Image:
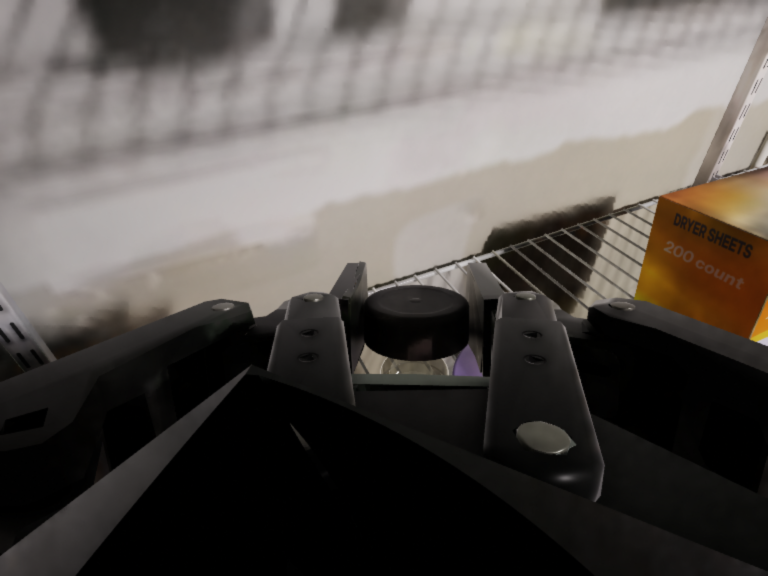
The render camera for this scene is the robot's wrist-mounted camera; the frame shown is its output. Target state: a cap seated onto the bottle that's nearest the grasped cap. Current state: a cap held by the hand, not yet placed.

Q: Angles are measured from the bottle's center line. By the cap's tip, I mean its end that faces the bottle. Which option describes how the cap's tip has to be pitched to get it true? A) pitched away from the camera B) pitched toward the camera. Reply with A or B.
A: A
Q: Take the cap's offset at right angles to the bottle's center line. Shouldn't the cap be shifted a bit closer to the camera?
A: No
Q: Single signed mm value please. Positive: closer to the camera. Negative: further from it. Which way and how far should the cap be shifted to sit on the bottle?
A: -13.3
